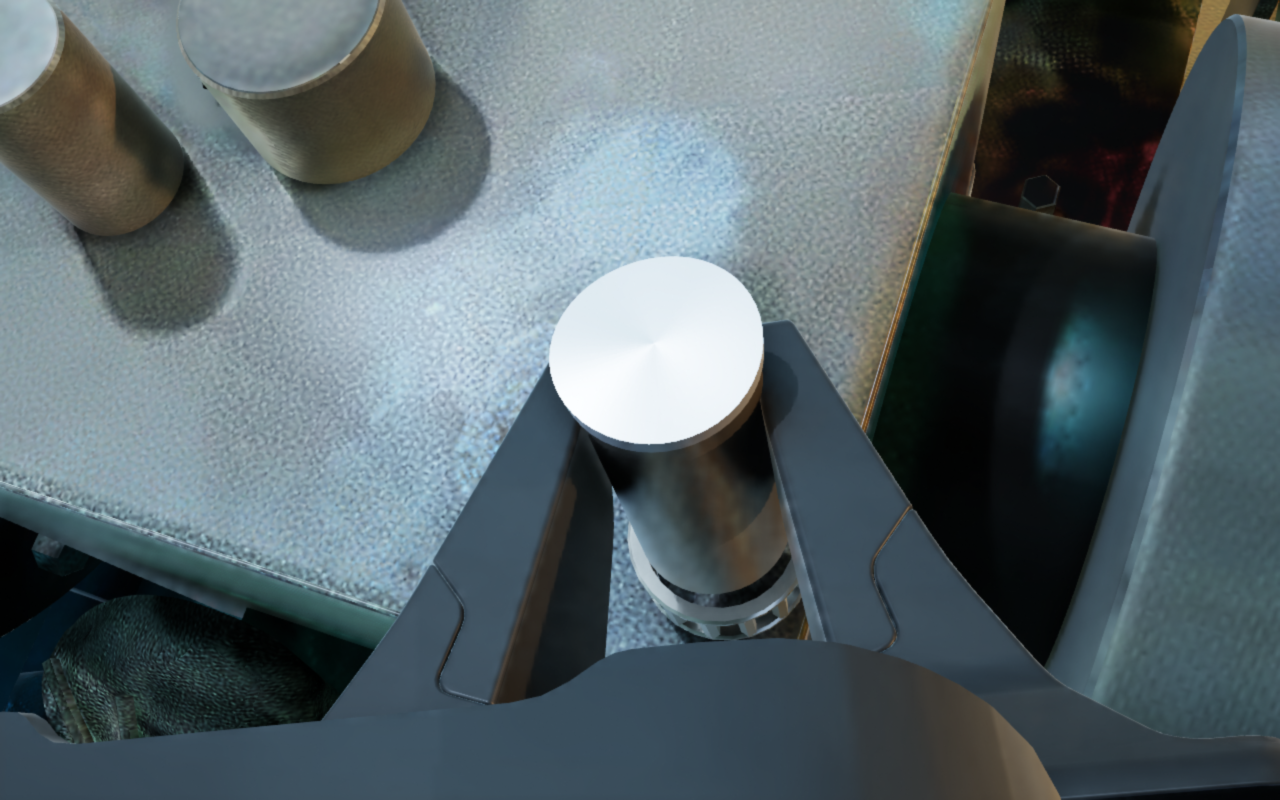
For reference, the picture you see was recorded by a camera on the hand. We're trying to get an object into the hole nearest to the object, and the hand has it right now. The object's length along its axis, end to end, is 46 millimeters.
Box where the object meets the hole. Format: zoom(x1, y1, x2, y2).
zoom(500, 300, 940, 740)
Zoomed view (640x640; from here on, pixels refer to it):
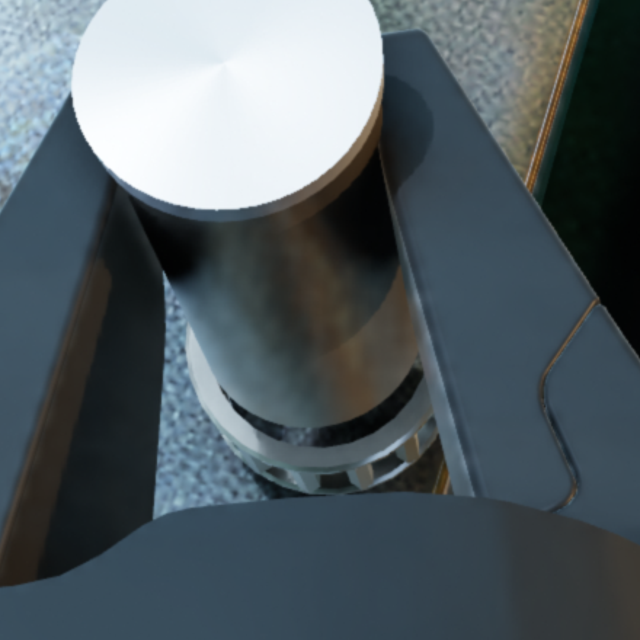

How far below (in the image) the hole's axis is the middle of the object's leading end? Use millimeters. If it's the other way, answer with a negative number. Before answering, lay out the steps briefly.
Bottom at [312, 324], hole at [318, 336]
Gap along the axis ≈ 6.0 mm
Pushed straight in, it lands at [318, 340]
Its miss has a component of 3.2 px toward the bottom of the picture
Scale that way ≈ 10.64 px/mm
Offset = 3.2 / 10.64 = 0.3 mm
Answer: 0.3

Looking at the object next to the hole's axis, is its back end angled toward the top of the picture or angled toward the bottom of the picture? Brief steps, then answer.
Bottom at [312, 324]
30 mm back along its center line: [260, 169]
If it were straight, that would be at [278, 225]
The difference has a component of 57.8 px toward the top of the picture
At about 12.7 px/mm, that's 57.8 / 12.7 = 4.6 mm
Its back end leans asin(4.6 / 30) = 9° that way, so its bottom points toward the bottom of the picture
Answer: Up

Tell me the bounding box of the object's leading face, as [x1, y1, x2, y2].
[203, 223, 424, 430]

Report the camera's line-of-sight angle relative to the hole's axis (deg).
15 degrees

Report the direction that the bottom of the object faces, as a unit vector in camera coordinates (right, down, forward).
[0.18, 0.47, 0.87]

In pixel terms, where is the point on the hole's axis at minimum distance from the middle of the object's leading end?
[312, 320]

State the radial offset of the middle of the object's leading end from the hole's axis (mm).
0.3 mm
